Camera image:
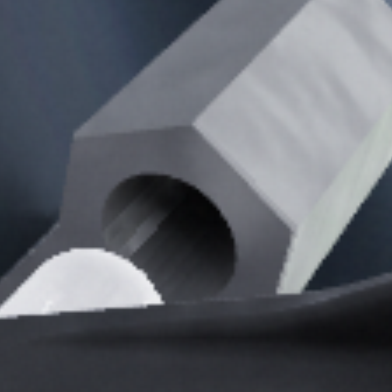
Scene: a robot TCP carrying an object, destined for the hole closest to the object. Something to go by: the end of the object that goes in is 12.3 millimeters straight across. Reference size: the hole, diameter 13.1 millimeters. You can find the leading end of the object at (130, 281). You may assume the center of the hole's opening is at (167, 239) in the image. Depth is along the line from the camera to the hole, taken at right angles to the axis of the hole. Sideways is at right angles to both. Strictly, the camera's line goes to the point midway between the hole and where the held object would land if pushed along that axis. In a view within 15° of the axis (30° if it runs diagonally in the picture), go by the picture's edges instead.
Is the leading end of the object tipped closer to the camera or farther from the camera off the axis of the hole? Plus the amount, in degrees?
15.0° closer

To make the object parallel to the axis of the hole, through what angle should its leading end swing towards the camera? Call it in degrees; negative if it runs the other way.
-15.0

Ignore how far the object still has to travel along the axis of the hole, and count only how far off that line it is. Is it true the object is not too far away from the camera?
Yes
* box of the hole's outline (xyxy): [102, 173, 235, 303]
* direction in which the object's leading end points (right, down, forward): [0.59, -0.57, 0.58]
